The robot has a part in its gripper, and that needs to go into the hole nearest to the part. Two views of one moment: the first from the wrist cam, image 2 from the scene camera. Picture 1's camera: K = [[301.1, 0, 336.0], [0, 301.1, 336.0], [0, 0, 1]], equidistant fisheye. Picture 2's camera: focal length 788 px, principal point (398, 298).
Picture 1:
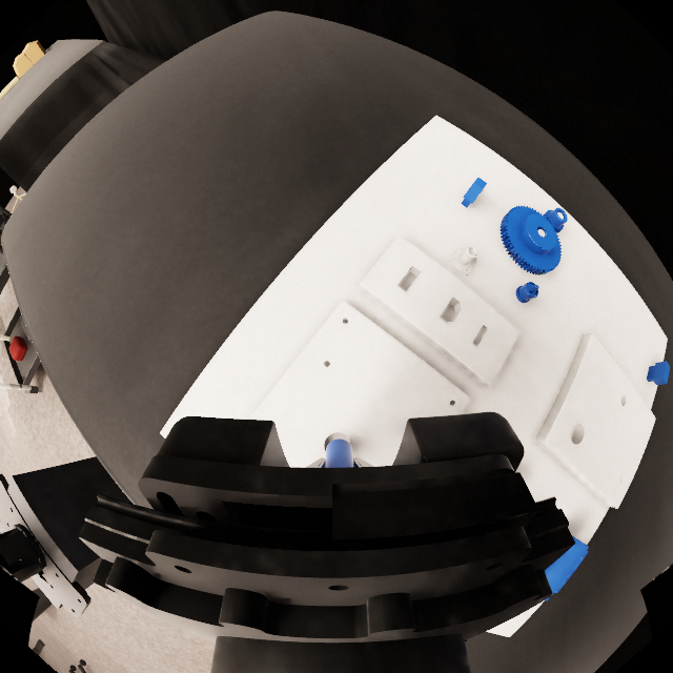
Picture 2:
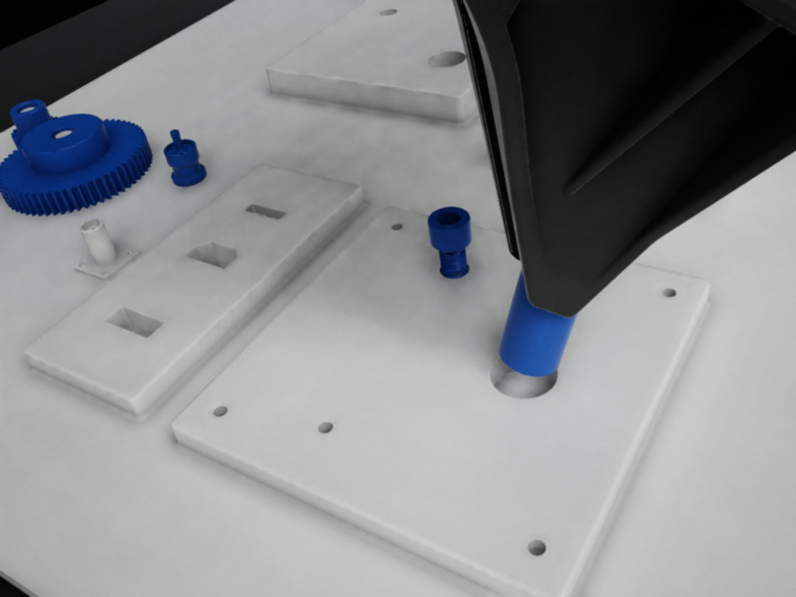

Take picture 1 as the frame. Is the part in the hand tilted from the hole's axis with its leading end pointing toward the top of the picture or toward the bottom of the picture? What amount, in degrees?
up, 15°
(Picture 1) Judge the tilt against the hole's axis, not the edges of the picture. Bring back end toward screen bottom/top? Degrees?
Toward screen top, 15°
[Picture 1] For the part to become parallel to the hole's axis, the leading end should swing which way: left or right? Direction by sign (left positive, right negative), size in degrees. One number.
1
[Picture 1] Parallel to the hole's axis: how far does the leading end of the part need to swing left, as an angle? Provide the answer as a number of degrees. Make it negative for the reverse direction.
1
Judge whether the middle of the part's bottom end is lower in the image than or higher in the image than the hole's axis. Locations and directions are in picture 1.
lower
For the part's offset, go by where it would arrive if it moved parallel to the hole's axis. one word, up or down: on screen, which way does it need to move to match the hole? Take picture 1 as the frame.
up
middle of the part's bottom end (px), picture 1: (339, 450)
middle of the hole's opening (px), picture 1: (337, 445)
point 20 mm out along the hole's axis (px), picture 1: (338, 452)
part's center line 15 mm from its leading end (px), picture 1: (339, 461)
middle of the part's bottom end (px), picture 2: (528, 355)
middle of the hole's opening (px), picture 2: (523, 373)
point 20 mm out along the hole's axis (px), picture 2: (521, 316)
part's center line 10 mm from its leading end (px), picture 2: (538, 326)
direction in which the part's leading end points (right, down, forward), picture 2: [-0.13, 0.77, 0.62]
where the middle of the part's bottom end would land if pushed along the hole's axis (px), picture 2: (529, 370)
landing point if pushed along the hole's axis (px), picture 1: (339, 448)
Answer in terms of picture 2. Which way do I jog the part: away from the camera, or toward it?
toward
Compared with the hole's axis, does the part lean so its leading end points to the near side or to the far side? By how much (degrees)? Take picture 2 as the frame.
near side, 2°
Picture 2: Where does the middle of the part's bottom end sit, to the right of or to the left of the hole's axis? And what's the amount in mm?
right, 1.5 mm
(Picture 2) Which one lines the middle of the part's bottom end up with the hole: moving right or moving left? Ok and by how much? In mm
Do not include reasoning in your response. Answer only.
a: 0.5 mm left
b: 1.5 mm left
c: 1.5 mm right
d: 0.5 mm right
b
